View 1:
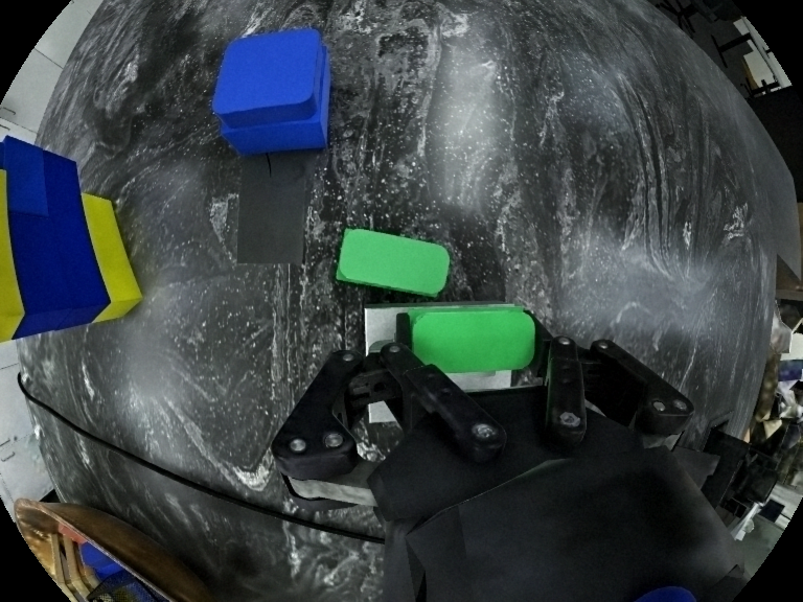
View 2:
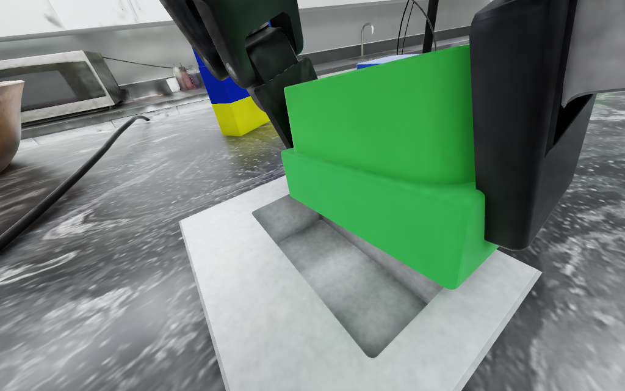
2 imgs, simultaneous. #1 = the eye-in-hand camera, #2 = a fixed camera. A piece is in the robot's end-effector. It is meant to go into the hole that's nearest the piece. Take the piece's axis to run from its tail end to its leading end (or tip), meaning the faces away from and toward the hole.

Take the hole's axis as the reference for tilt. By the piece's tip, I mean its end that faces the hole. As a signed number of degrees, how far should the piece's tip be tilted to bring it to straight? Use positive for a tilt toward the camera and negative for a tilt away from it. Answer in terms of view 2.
-10°
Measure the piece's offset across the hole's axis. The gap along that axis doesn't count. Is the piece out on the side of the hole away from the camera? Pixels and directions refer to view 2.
Yes
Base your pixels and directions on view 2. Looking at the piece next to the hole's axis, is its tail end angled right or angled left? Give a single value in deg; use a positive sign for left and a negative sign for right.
2
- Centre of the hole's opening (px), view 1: (448, 355)
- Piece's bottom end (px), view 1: (461, 334)
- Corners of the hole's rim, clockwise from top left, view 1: (395, 331), (497, 326), (495, 376), (396, 384)
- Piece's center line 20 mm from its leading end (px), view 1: (468, 338)
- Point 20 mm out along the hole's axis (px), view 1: (458, 364)
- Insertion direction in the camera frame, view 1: [-0.13, -0.08, 0.99]
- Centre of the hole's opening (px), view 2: (332, 234)
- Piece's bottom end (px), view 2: (376, 206)
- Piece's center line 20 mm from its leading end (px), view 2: (375, 145)
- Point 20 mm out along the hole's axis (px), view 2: (326, 183)
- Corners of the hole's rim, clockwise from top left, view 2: (250, 212), (315, 181), (460, 270), (371, 362)
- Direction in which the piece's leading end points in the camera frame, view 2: [0.14, 0.90, 0.41]
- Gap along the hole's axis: 7 mm
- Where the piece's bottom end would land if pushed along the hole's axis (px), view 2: (375, 223)
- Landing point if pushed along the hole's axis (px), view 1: (458, 332)
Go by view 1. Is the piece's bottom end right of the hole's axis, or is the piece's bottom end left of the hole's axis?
Right
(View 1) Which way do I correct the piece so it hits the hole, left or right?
left
